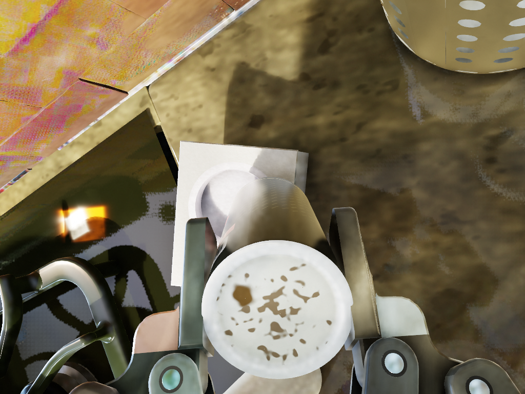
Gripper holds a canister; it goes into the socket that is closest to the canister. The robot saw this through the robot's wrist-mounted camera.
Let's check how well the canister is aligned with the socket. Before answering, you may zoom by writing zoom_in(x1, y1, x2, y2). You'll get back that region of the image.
zoom_in(140, 94, 440, 394)
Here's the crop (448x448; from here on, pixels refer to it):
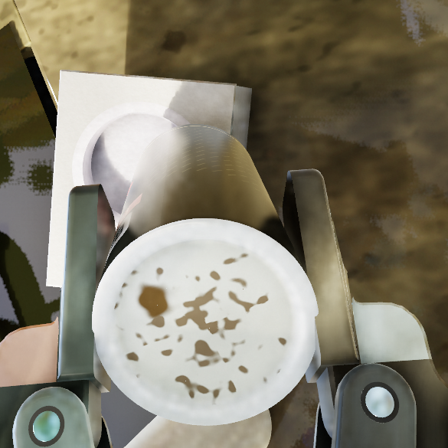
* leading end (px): (195, 182)
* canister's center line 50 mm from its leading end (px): (197, 239)
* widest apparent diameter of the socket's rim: 118 px
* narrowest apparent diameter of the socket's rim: 114 px
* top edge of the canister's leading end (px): (195, 122)
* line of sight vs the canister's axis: 16°
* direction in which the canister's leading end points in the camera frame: [0.01, -0.23, 0.97]
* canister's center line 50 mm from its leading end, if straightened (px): (182, 210)
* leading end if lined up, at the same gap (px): (136, 173)
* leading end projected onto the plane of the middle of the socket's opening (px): (197, 179)
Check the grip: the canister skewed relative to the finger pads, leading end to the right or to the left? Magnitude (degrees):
0°
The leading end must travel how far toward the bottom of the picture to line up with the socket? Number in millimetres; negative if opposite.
-2.7
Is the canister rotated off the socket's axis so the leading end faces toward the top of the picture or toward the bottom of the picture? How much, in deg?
up, 8°
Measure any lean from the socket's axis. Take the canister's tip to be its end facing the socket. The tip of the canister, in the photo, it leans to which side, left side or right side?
left
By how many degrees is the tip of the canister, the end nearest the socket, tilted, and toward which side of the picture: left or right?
4° to the left
